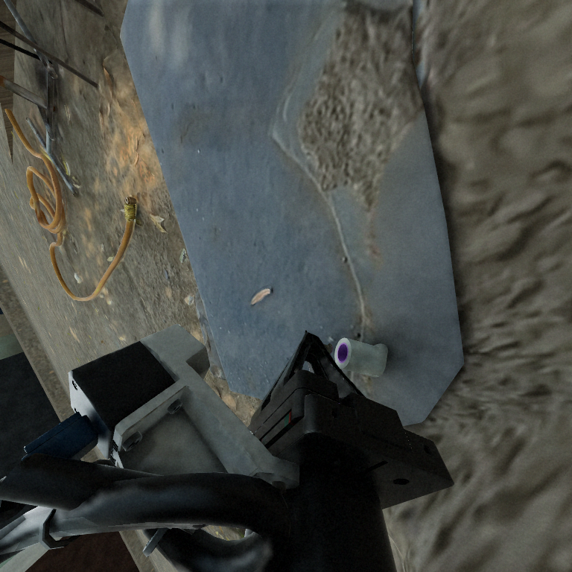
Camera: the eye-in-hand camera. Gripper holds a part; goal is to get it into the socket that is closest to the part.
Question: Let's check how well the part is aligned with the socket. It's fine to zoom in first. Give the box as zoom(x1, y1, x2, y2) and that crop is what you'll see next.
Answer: zoom(290, 310, 390, 410)
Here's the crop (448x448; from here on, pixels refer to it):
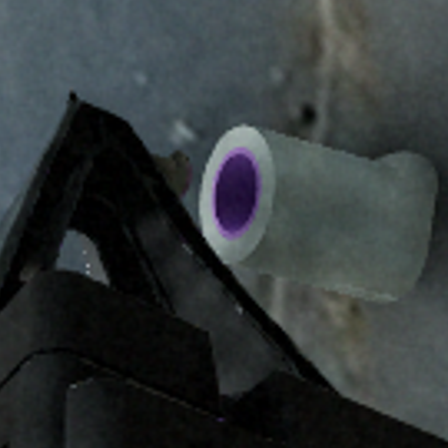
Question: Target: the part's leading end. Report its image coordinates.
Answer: (183, 177)
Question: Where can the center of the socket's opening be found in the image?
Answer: (234, 192)
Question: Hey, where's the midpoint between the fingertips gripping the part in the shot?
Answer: (85, 136)
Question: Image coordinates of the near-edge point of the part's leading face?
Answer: (195, 180)
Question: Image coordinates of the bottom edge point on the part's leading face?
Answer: (179, 202)
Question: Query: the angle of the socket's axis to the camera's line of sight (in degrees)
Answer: 59°
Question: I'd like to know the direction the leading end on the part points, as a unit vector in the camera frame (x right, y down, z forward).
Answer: [0.94, 0.29, 0.20]
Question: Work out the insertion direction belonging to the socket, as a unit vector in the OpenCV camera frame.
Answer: [0.93, 0.30, 0.19]
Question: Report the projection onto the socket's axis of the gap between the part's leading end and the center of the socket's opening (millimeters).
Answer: 10 mm
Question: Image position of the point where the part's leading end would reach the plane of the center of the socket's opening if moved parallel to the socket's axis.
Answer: (226, 189)
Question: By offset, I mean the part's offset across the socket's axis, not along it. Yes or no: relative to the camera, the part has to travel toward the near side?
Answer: Yes
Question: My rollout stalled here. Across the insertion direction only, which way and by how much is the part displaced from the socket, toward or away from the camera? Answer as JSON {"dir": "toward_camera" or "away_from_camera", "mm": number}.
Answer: {"dir": "away_from_camera", "mm": 3}
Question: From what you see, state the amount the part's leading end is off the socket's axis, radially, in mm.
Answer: 3 mm
